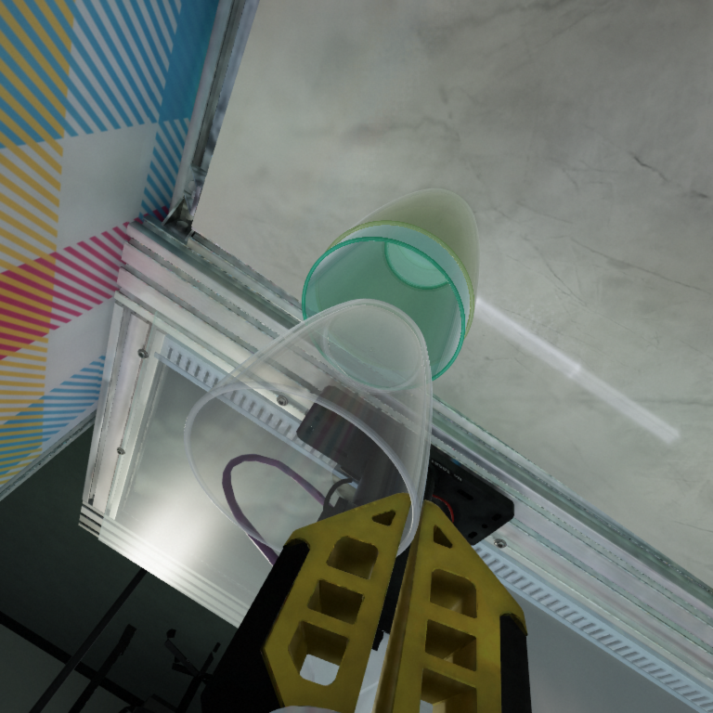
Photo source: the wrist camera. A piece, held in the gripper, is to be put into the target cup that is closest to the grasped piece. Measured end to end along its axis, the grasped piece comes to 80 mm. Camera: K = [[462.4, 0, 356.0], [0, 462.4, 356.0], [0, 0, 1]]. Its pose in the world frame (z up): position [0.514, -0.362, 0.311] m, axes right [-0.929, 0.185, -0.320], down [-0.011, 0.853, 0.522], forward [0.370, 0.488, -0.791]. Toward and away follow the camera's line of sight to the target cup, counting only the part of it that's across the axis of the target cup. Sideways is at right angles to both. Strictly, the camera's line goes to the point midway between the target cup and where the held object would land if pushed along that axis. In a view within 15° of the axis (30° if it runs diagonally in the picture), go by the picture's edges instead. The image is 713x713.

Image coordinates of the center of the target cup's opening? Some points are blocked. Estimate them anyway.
x=378, y=320
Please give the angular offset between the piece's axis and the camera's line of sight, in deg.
36°
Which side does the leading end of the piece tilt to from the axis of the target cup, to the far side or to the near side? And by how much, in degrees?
near side, 1°
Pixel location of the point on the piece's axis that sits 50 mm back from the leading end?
x=330, y=422
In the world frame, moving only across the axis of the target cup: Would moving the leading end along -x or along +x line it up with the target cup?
+x
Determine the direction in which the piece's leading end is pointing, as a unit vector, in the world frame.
[0.00, -0.01, -1.00]
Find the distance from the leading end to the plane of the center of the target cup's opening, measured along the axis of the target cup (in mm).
15.5 mm
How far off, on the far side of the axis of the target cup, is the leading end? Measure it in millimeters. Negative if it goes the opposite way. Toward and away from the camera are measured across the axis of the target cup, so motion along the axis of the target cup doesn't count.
3.6
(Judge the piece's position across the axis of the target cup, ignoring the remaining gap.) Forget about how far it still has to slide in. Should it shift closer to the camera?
Yes
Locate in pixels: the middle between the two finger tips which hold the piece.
x=416, y=502
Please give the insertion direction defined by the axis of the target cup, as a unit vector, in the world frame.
[0.00, 0.00, -1.00]
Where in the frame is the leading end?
x=373, y=347
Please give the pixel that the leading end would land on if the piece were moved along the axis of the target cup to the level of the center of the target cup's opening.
x=383, y=330
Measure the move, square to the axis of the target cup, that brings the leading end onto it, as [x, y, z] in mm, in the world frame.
[1.1, -5.2, 0.0]
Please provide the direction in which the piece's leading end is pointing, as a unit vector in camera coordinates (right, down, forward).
[0.32, -0.53, 0.78]
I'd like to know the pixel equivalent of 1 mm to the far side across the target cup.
1.9
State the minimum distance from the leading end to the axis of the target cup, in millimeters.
5.4 mm
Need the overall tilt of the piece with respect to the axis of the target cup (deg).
1°
